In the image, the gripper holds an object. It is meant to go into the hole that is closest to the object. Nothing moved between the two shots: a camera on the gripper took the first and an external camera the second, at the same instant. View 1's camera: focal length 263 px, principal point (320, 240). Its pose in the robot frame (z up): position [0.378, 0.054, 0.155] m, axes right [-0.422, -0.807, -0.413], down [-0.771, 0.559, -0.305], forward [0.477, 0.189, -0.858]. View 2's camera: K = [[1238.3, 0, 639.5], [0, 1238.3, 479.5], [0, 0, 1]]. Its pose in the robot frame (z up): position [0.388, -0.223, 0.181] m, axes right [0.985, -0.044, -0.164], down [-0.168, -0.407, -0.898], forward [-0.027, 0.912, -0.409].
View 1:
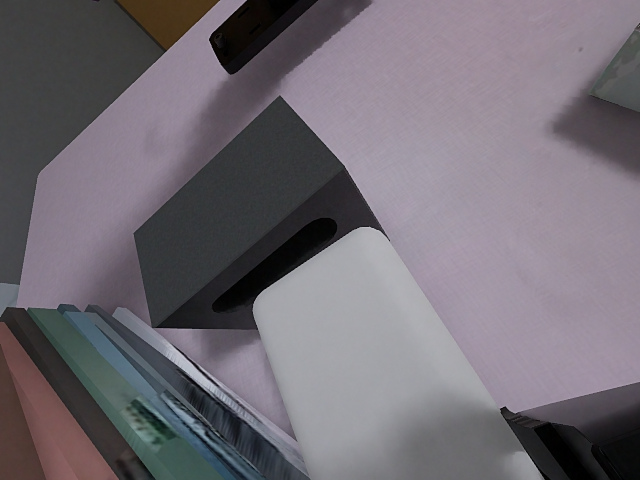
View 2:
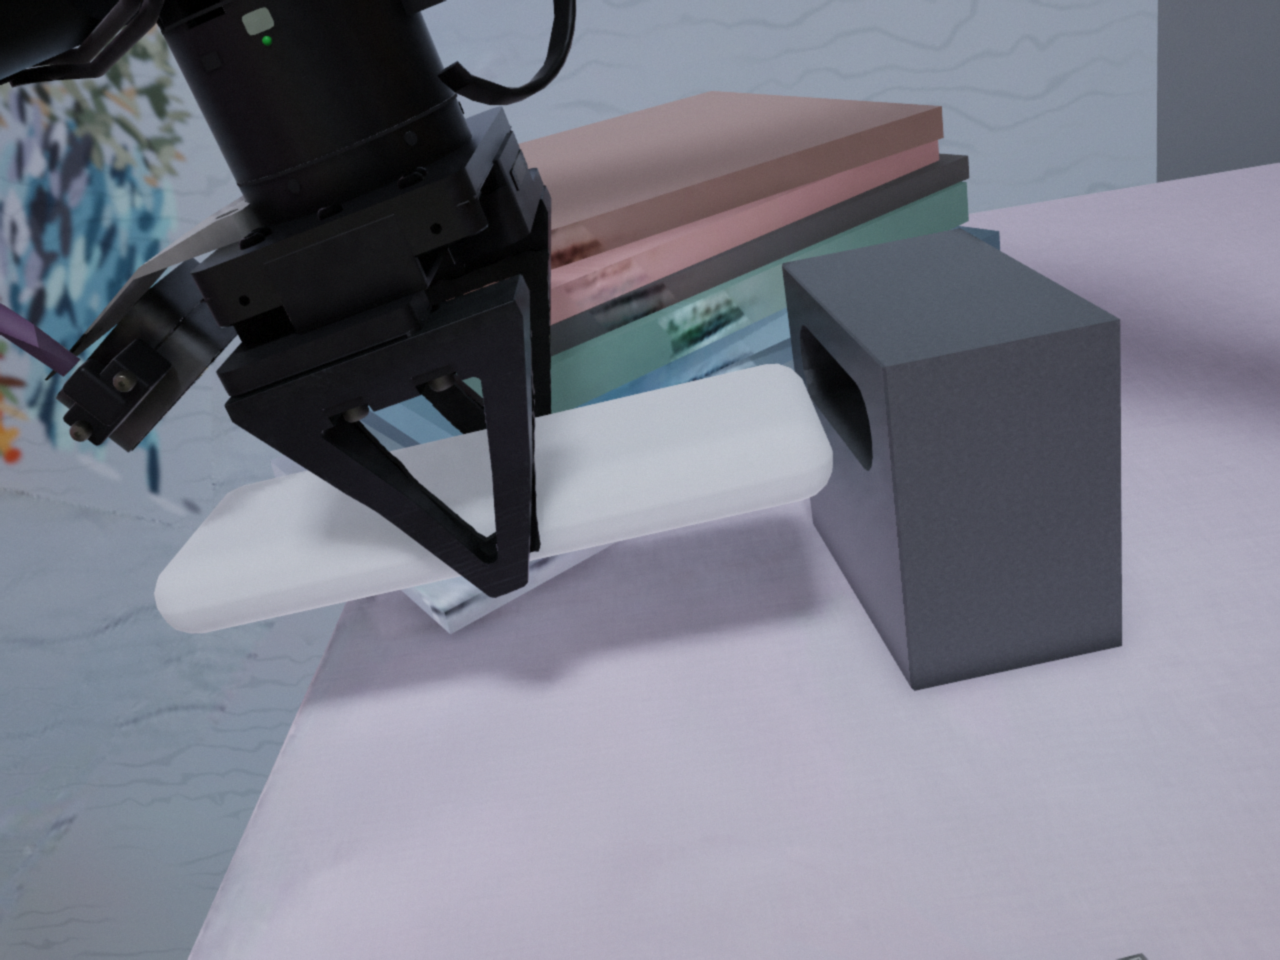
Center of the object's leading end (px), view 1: (309, 262)
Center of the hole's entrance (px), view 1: (275, 269)
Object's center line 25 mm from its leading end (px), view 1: (333, 312)
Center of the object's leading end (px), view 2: (819, 419)
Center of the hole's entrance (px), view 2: (833, 393)
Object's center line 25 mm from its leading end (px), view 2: (728, 439)
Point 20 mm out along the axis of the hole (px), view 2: (764, 407)
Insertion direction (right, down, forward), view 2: [0.98, -0.20, 0.05]
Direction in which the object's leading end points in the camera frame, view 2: [0.97, -0.22, -0.08]
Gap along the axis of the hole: 8 mm
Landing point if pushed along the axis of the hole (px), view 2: (849, 413)
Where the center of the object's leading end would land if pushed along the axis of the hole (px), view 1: (300, 248)

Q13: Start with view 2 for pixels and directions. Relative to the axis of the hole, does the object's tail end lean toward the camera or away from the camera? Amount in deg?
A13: 8 deg away

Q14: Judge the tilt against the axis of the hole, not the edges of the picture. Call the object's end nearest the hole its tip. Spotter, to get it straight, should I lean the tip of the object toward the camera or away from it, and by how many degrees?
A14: Away from the camera, 8°

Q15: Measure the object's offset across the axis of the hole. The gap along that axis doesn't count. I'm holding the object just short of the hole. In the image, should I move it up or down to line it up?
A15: up

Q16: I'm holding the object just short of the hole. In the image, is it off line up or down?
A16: down

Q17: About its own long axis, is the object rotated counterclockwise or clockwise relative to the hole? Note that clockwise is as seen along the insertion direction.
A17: Counterclockwise

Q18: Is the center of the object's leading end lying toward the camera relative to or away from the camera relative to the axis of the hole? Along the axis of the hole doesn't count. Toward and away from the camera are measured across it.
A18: Toward

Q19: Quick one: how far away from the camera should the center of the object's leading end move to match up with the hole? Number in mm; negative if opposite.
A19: +15
